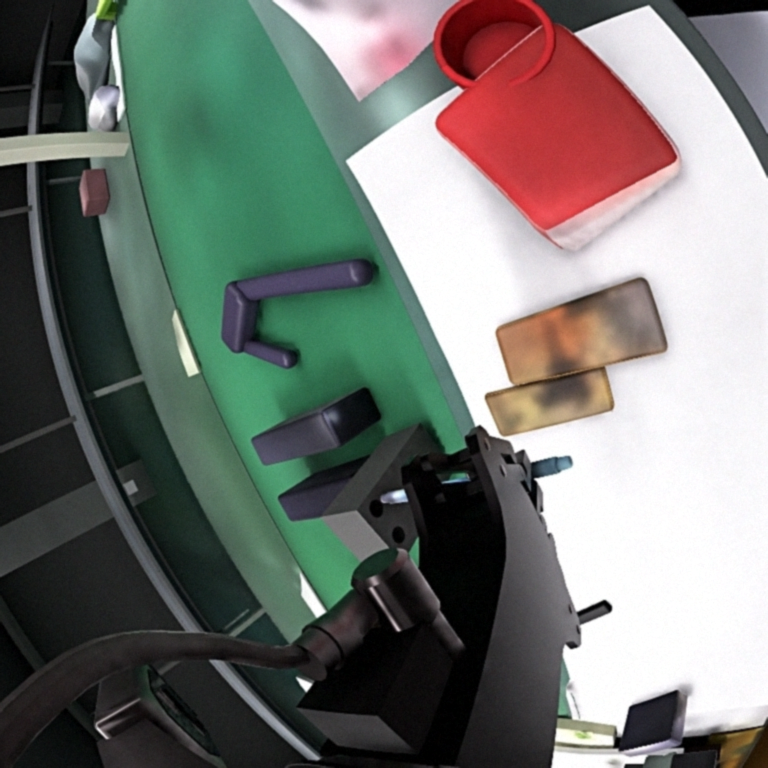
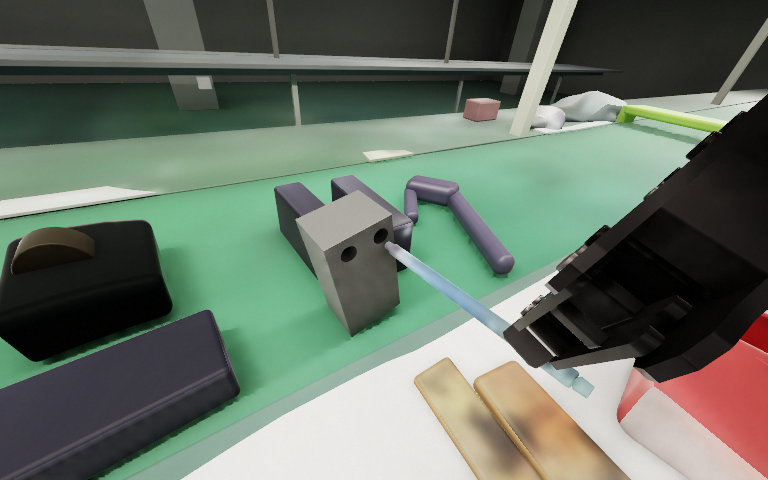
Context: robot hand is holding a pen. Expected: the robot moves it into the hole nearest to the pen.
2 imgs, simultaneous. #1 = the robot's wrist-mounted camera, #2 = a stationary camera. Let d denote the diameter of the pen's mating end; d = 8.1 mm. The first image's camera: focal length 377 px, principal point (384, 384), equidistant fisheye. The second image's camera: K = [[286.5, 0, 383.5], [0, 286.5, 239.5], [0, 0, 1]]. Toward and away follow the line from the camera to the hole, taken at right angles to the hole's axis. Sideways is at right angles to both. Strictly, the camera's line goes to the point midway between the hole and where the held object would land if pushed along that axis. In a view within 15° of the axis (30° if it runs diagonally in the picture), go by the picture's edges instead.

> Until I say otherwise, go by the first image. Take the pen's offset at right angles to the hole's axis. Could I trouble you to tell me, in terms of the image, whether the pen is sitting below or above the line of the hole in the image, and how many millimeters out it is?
Above, 5.6 mm
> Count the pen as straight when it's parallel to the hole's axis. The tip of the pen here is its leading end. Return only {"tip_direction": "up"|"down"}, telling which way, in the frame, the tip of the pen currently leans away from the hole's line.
{"tip_direction": "up"}
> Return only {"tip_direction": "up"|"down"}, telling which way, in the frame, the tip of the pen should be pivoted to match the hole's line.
{"tip_direction": "down"}
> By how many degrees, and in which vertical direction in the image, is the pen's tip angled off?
3° up
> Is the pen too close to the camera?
No.
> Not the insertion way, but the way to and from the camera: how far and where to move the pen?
4.5 mm closer to the camera
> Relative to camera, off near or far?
Far
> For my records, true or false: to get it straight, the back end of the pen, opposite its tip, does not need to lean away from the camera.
False
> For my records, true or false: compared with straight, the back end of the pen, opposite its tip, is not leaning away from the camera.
True
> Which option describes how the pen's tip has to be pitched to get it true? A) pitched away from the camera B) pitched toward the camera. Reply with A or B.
B
